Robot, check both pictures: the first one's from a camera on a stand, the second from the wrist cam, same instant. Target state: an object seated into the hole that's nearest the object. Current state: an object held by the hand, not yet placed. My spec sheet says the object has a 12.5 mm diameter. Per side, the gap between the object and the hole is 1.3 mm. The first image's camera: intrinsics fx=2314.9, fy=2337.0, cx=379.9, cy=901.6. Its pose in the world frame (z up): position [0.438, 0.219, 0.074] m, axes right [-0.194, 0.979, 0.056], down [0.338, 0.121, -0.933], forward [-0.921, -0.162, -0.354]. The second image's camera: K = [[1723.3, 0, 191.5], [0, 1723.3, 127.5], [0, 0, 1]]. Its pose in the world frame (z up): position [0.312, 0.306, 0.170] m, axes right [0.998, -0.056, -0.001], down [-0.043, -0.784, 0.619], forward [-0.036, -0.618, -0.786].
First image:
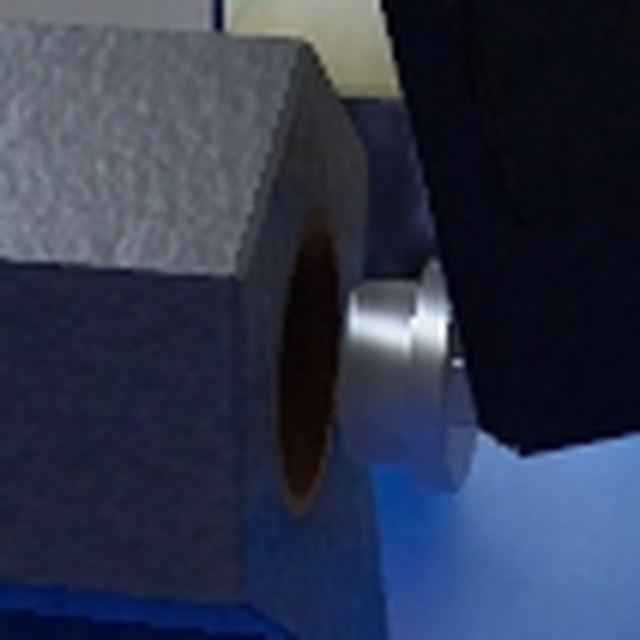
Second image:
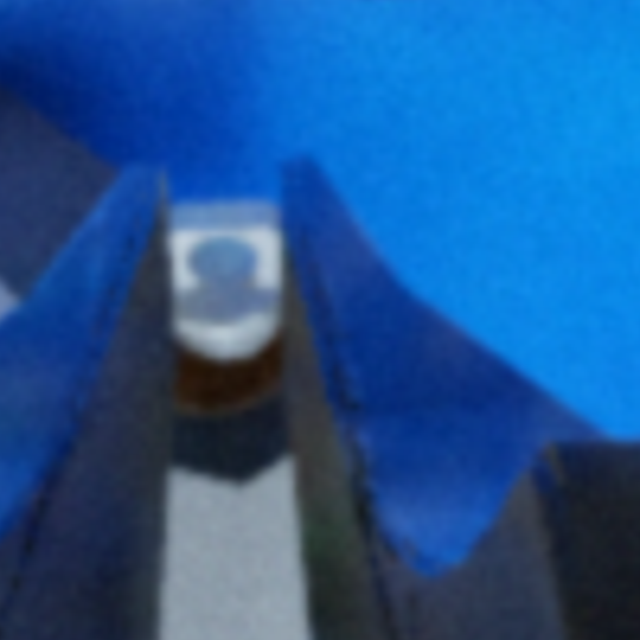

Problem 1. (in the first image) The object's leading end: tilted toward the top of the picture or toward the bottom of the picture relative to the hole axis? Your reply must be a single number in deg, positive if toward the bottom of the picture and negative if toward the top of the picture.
2
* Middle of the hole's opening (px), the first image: (310, 362)
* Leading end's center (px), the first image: (356, 372)
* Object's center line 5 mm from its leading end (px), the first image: (443, 377)
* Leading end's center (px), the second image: (226, 321)
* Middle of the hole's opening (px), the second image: (210, 346)
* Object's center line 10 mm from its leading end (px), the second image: (222, 243)
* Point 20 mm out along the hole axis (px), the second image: (199, 183)
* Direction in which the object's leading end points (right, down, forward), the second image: [0.05, 0.77, 0.64]
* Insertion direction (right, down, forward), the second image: [0.06, 0.78, 0.62]
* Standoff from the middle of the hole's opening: 3.0 mm
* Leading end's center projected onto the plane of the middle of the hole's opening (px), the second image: (228, 344)
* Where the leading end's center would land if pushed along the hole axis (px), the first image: (303, 368)

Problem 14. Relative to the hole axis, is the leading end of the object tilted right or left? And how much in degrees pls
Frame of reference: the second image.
0 degrees
